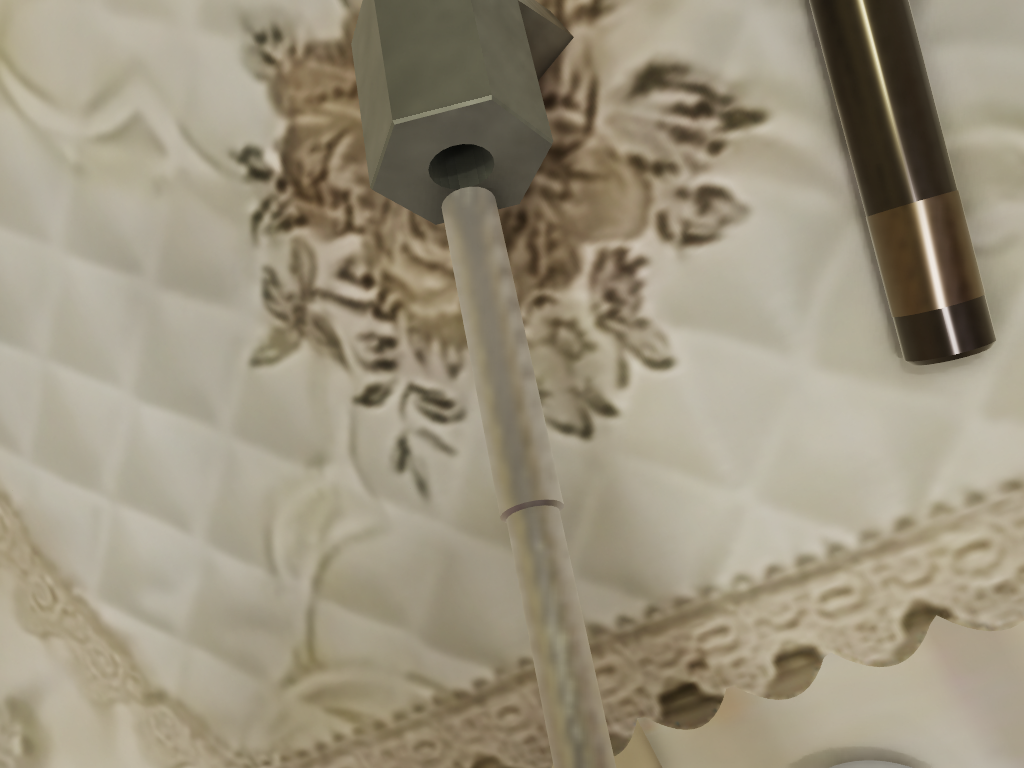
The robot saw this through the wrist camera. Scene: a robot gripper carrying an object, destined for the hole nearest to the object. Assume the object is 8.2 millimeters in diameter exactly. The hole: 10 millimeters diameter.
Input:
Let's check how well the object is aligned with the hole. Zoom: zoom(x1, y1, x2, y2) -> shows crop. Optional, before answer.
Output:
zoom(220, 140, 560, 480)
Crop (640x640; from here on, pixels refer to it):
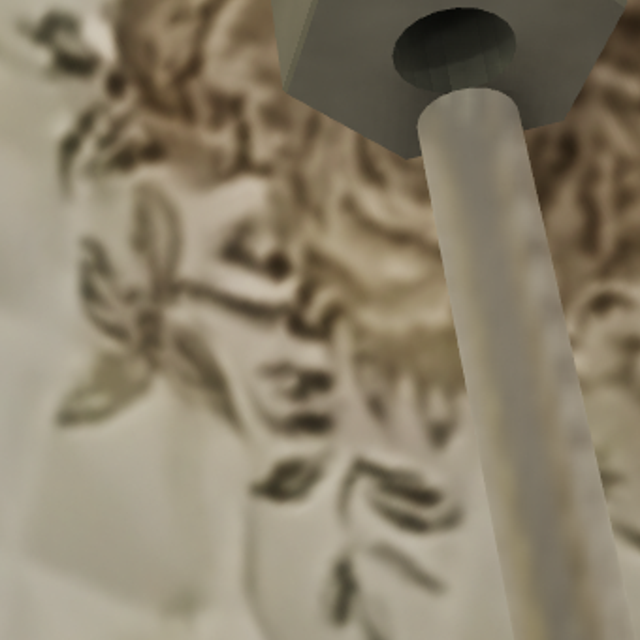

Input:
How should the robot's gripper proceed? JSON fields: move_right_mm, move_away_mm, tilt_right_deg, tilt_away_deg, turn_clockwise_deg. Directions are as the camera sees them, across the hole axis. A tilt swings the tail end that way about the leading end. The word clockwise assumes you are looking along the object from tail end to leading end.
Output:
{"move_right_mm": 0.0, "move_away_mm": -1.8, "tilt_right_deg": -1, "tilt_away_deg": 0, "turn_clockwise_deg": 0}

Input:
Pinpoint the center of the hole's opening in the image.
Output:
(454, 51)

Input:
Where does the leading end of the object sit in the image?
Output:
(468, 121)

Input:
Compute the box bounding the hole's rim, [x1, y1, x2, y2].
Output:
[393, 7, 515, 92]

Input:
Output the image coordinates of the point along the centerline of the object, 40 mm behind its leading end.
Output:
(561, 572)

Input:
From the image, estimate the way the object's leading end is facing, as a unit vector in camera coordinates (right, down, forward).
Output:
[-0.18, -0.87, 0.45]

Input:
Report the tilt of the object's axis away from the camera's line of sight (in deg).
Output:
51.9°

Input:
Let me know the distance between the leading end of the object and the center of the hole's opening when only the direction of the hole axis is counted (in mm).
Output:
6 mm

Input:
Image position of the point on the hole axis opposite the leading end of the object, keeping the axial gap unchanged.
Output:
(465, 107)

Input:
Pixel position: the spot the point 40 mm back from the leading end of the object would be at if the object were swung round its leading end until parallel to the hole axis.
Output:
(554, 575)

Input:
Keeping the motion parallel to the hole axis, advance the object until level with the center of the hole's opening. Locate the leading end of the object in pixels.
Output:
(457, 66)
